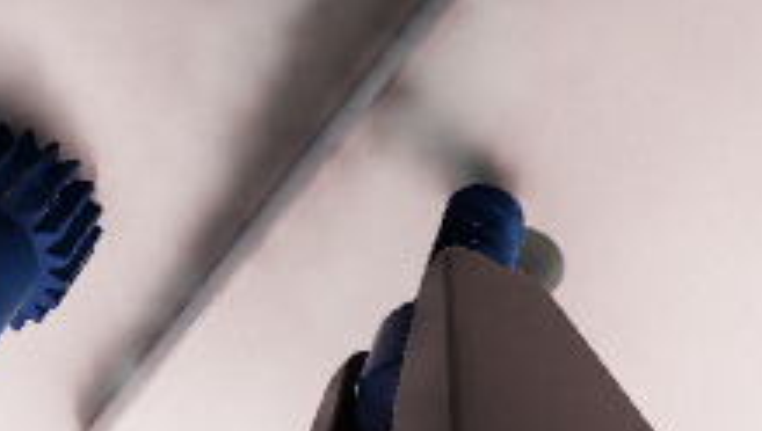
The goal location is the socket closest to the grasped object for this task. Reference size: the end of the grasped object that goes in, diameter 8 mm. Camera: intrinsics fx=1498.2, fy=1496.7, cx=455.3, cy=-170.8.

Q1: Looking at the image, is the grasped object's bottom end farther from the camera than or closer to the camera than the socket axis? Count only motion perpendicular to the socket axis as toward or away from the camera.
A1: closer
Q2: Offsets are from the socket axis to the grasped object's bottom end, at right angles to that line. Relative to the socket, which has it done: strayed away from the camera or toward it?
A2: toward
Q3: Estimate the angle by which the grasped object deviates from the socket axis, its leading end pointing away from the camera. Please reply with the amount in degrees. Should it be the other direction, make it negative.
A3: 0.0
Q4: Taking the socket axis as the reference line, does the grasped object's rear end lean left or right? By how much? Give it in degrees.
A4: right, 0.2°
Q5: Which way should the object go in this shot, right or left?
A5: It should go right.
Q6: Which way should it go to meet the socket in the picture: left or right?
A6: Right
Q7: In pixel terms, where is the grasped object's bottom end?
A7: (485, 215)
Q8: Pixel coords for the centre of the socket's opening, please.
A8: (520, 263)
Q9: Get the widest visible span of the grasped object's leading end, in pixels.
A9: 81 px
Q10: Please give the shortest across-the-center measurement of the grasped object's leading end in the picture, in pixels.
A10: 65 px
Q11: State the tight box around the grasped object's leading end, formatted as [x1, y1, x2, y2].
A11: [446, 181, 524, 249]
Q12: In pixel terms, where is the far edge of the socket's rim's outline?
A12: (511, 296)
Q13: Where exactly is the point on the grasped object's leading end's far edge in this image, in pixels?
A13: (476, 247)
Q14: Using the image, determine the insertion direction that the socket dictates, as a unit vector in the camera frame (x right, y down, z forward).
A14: [0.20, -0.37, 0.91]
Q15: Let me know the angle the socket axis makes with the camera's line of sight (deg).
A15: 38.8°
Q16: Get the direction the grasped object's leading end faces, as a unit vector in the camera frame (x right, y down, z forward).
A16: [0.19, -0.37, 0.91]
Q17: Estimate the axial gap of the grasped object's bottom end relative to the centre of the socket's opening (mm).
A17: 2.8 mm
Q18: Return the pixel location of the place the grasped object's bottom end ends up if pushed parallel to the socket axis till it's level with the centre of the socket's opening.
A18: (490, 199)
